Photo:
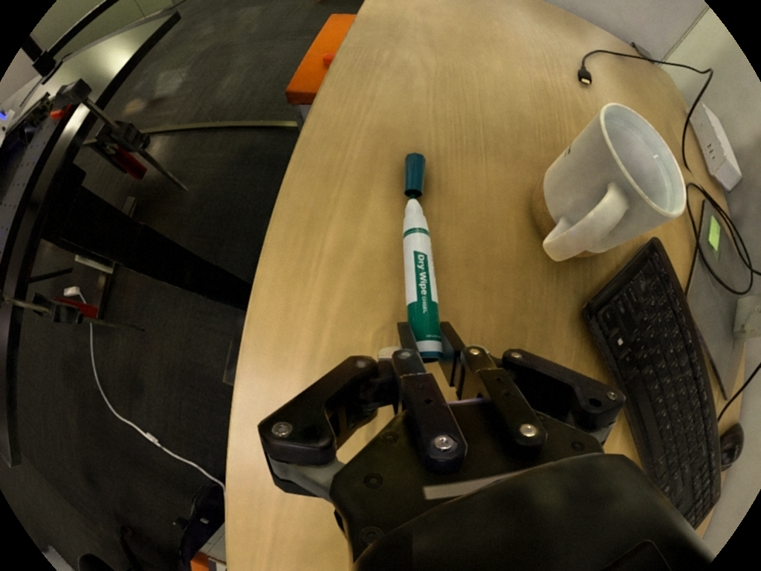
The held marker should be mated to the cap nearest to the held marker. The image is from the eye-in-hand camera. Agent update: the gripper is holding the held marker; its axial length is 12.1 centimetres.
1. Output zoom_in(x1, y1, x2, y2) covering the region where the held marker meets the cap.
zoom_in(370, 140, 470, 240)
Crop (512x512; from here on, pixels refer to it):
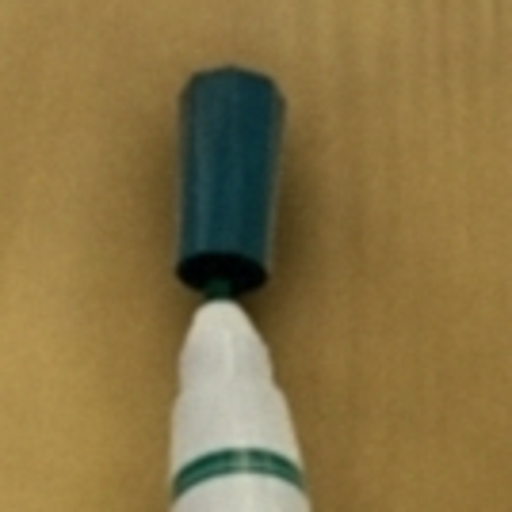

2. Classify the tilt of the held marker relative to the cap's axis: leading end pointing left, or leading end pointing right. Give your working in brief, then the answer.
Leading end at [214, 283]
30 mm back along its center line: [231, 445]
If it were straight, that would be at [201, 470]
The difference has a component of 28.0 px right
At about 7.44 px/mm, that's 28.0 / 7.44 = 3.8 mm
Its back end leans asin(3.8 / 30) = 7° that way, so its leading end points left
=> Left

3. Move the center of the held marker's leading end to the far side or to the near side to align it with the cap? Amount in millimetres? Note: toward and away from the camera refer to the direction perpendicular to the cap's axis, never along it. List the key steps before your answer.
Leading end at [214, 283], cap at [221, 274]
Gap along the axis ≈ 7.4 mm
Pushed straight in, it lands at [217, 240]
Its miss has a component of 33.3 px to the near side
Scale that way ≈ 3.41 px/mm
Offset = 33.3 / 3.41 = 9.8 mm
=> Far side, 9.8 mm

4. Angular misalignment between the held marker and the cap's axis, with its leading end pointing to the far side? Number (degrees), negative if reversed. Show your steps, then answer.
If it were straight, the held marker would be seen about 60° from end-on
It's seen about 47° from end-on
Its back end leans 60 - 47 = 13° to the near side, so its leading end points to the far side
=> 13
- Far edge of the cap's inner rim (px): [220, 295]
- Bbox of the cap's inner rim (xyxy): [178, 252, 263, 295]
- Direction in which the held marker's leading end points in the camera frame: [-0.01, -0.90, 0.45]
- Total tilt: 15°
